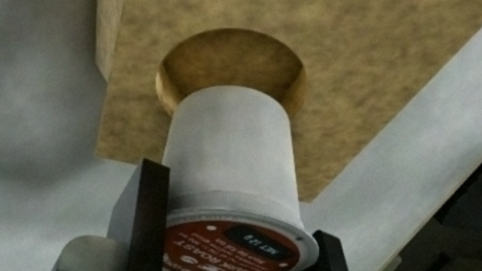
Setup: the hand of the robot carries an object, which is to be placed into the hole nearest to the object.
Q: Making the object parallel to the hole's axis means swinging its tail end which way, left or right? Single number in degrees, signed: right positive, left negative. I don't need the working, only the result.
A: 1

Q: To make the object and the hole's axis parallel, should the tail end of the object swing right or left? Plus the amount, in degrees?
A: right, 1°

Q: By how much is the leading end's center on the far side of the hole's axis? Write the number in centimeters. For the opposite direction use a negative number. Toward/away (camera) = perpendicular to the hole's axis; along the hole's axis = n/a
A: 1.3

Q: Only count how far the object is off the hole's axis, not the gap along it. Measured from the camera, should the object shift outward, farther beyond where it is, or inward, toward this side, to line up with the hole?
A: Inward

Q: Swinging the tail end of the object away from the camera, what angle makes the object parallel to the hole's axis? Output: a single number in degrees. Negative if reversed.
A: -2

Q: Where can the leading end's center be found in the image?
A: (230, 124)

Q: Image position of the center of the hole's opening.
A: (231, 91)

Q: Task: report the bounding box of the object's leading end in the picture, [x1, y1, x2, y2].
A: [172, 83, 289, 158]

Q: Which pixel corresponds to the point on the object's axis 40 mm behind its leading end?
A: (224, 239)

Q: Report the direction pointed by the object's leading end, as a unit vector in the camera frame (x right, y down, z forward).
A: [0.05, -0.85, 0.52]

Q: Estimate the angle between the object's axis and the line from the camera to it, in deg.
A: 51°

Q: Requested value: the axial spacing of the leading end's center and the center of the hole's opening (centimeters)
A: 0.2 cm

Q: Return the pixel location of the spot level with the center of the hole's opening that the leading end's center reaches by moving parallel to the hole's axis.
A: (231, 121)

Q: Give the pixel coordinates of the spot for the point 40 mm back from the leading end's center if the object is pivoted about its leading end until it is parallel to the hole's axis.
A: (227, 236)
